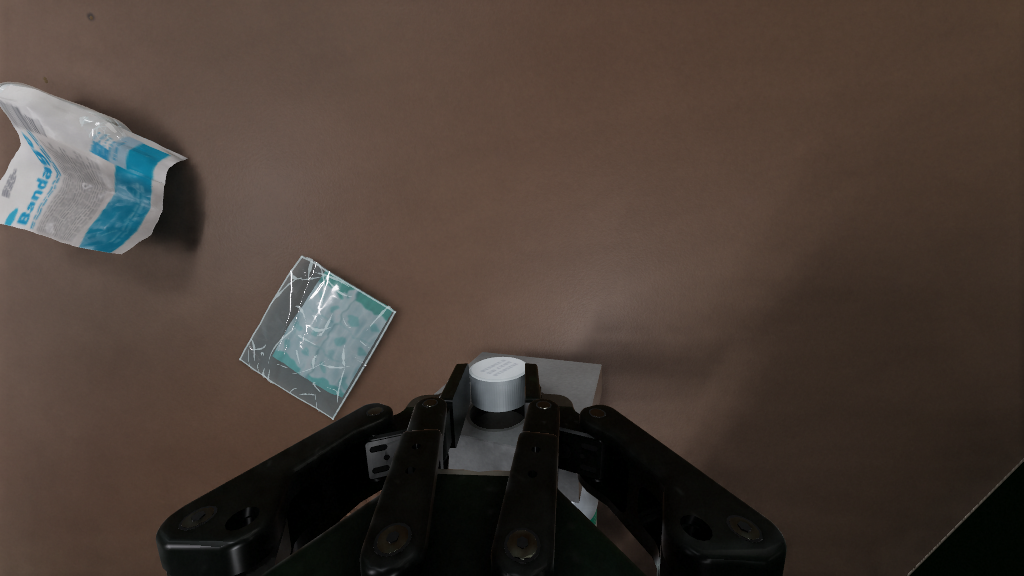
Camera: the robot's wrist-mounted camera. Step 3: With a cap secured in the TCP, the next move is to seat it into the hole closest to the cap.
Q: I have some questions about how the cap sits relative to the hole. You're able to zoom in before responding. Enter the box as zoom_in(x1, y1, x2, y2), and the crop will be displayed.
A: zoom_in(450, 360, 560, 470)
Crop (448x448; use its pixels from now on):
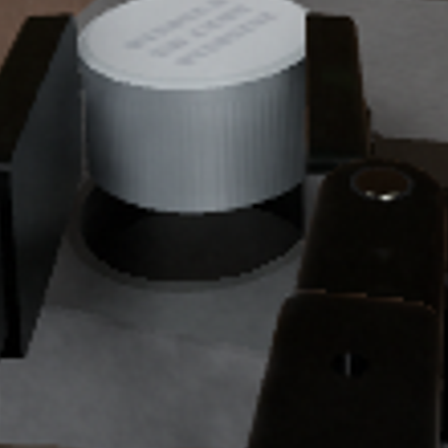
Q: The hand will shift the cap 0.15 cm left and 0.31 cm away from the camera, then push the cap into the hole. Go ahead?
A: No. Swing the cap's back end 2 degrees towards the camera, pivoting on its leading end. Then make that move, and slide it straight in.
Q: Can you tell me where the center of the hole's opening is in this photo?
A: x=198, y=207
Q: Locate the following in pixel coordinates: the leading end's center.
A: x=205, y=147
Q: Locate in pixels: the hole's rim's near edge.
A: x=203, y=281
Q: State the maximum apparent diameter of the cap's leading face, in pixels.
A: 237
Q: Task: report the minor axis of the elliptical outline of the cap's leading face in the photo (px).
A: 117
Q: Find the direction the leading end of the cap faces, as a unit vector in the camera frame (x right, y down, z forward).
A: [0.04, 0.99, 0.16]
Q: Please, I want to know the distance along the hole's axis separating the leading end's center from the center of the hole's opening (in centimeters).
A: 1.01
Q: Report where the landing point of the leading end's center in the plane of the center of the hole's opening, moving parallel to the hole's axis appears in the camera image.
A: x=210, y=219
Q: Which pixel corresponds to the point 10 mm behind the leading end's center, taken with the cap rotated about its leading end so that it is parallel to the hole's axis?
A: x=200, y=74
